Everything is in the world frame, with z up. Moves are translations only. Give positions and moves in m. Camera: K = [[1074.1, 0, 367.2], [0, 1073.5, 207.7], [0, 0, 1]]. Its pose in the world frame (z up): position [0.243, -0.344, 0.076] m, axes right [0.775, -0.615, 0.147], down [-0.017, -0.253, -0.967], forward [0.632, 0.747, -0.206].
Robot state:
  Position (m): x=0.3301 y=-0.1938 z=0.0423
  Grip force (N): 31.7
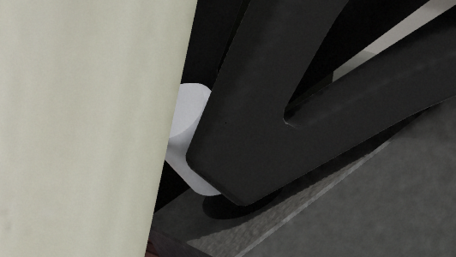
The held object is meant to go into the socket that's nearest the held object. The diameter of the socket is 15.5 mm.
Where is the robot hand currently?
x=0.3301 y=-0.1938 z=0.0423
